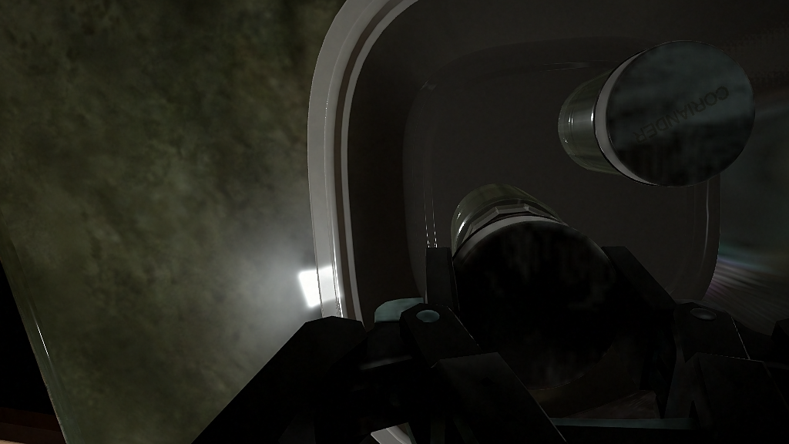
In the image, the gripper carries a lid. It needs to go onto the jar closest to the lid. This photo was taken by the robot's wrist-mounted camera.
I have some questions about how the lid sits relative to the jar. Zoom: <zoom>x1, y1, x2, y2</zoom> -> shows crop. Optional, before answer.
<zoom>410, 80, 710, 380</zoom>
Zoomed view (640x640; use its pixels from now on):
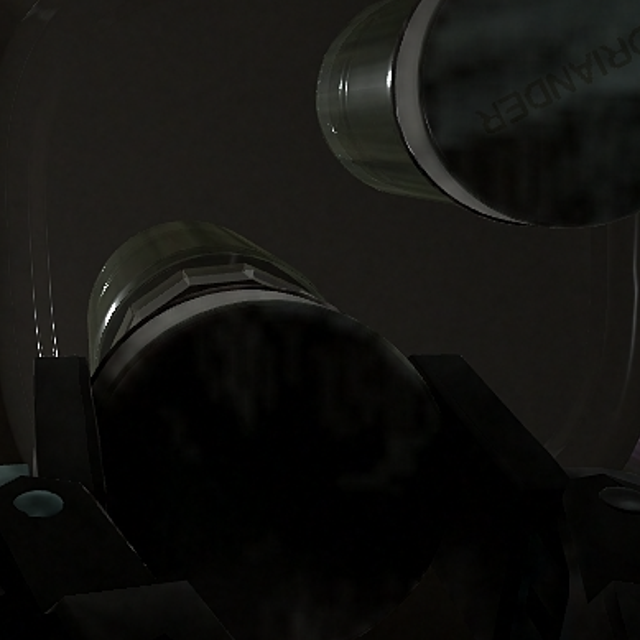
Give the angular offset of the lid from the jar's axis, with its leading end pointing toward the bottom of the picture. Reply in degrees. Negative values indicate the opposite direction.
2
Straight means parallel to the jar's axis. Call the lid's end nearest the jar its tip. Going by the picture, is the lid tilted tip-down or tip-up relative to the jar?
tip-down
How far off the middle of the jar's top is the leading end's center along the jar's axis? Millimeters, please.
Hard to tell when looking along the axis: probably 14 to 34 mm. A side view would help.
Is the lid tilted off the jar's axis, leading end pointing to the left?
yes
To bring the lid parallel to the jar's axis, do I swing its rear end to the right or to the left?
left
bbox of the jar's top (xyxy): [105, 270, 356, 514]
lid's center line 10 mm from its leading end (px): x=260, y=476
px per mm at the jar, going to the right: 6.7
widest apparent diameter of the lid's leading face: 352 px
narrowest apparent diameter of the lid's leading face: 340 px
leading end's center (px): x=244, y=458
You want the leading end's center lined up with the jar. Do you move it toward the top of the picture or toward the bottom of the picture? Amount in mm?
2.4 mm up
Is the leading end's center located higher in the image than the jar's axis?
no
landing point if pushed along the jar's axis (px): x=219, y=409
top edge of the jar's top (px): x=234, y=269
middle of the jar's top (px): x=230, y=394
